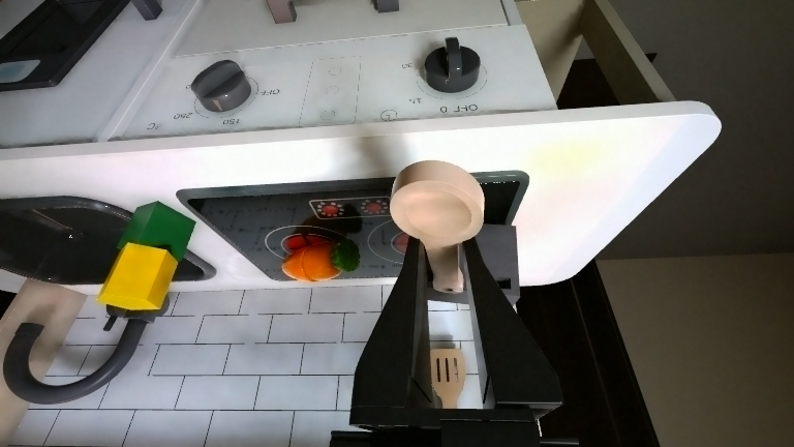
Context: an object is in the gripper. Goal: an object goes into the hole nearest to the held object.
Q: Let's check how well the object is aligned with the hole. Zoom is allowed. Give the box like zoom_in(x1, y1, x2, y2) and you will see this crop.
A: zoom_in(380, 220, 500, 340)
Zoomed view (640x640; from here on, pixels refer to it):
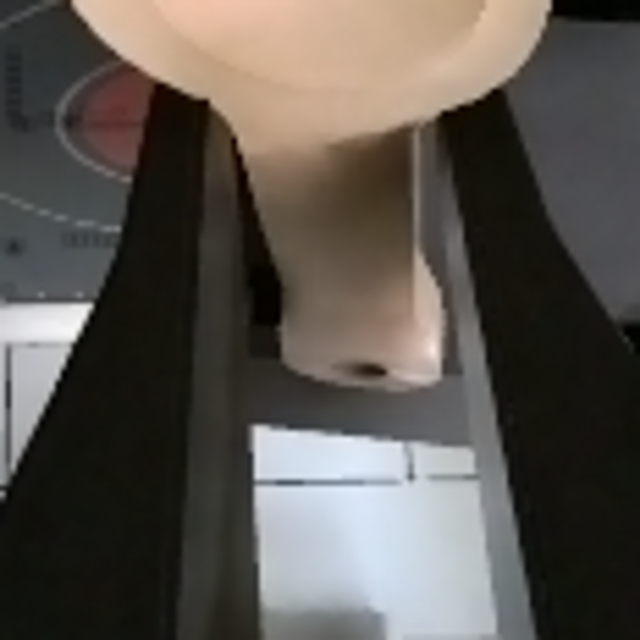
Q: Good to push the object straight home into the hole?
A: No. Swing the object's tail end 4 degrees to the right and 6 degrees away from the viewer, pivoting on its leading end. Shift the object 7 mm to the left and 11 mm away from the viewer. Then push it straight in.
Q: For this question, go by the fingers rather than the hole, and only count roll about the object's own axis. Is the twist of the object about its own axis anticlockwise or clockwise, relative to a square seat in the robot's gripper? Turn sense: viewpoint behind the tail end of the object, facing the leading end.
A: Clockwise
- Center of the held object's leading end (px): (365, 358)
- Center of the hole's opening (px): (320, 301)
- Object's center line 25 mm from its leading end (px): (359, 308)
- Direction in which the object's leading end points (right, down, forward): [0.18, 0.43, 0.89]
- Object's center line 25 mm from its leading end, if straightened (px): (375, 291)
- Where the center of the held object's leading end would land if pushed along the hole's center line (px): (362, 382)
